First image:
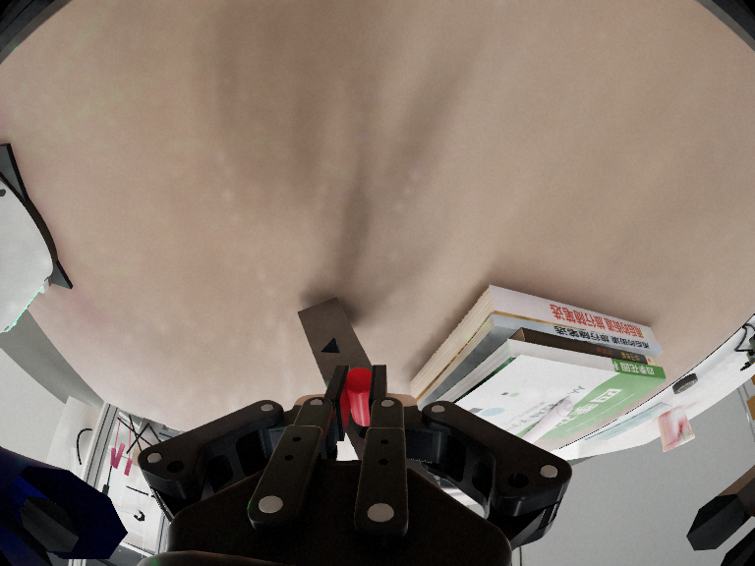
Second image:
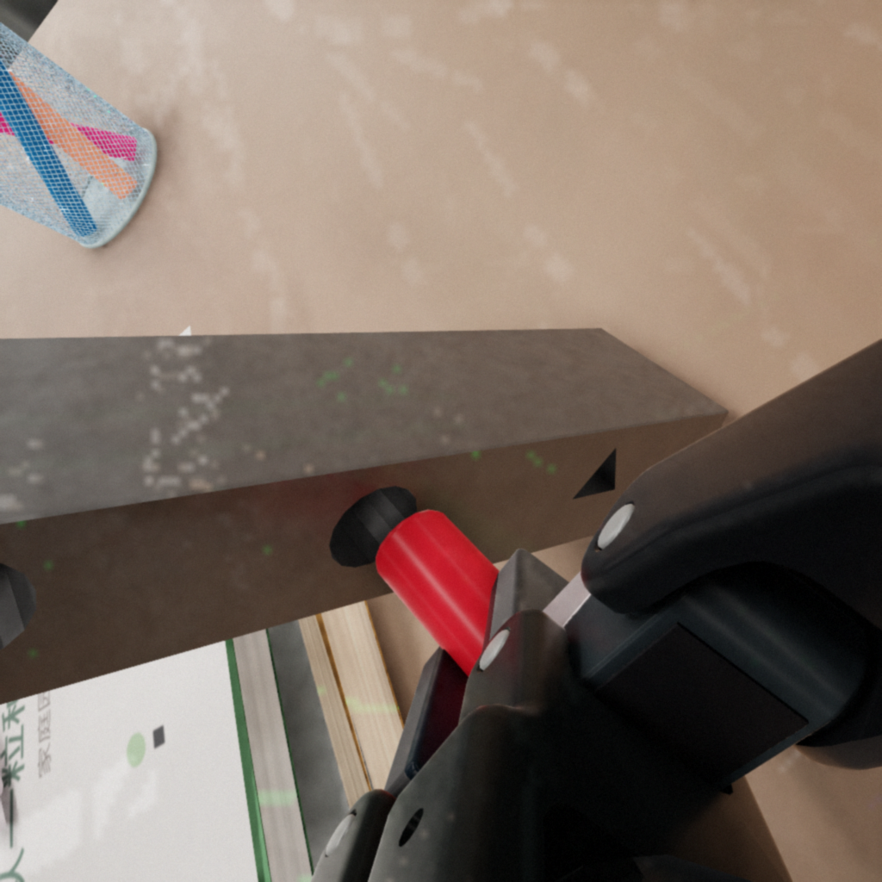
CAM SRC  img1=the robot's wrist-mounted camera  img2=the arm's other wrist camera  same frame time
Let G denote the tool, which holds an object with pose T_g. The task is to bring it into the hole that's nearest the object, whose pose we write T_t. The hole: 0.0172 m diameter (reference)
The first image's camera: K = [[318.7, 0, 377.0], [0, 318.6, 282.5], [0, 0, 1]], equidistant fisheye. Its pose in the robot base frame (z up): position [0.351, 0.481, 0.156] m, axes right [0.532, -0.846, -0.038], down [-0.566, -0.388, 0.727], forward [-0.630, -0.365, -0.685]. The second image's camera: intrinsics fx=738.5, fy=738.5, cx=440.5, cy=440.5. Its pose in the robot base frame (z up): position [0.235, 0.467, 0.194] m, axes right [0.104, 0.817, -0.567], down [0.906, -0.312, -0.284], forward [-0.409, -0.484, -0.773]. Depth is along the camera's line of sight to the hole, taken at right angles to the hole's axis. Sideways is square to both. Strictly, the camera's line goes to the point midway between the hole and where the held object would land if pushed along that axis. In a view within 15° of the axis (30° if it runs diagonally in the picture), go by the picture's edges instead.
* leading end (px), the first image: x=366, y=415
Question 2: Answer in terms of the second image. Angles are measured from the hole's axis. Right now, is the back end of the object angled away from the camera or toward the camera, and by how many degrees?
Away from the camera, 6.2 degrees
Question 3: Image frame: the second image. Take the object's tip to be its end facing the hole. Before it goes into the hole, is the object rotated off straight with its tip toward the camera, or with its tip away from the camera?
It's rotated with its tip toward the camera.
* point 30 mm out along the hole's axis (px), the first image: x=362, y=407
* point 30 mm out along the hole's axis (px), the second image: x=479, y=655
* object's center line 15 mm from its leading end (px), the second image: x=462, y=600
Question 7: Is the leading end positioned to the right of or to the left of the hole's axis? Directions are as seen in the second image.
right
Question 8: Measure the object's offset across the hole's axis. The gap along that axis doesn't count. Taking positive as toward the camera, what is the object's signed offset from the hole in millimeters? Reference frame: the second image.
-4.0 mm
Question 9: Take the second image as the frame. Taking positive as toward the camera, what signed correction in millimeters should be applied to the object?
+4.0 mm
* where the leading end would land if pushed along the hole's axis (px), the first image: x=366, y=417
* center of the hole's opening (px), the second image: x=374, y=527
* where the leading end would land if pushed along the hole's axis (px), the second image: x=396, y=526
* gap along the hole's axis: 3.6 mm
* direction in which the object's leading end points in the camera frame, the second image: [-0.62, -0.59, 0.53]
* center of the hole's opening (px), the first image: x=368, y=425
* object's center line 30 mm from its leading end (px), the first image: x=361, y=389
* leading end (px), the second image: x=407, y=539
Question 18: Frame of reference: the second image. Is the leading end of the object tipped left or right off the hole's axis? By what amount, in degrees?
left, 1.4°
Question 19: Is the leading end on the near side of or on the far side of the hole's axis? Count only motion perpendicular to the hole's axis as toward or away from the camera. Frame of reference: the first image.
far side
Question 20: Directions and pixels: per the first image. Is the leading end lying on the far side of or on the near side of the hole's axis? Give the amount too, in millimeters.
far side, 5.0 mm
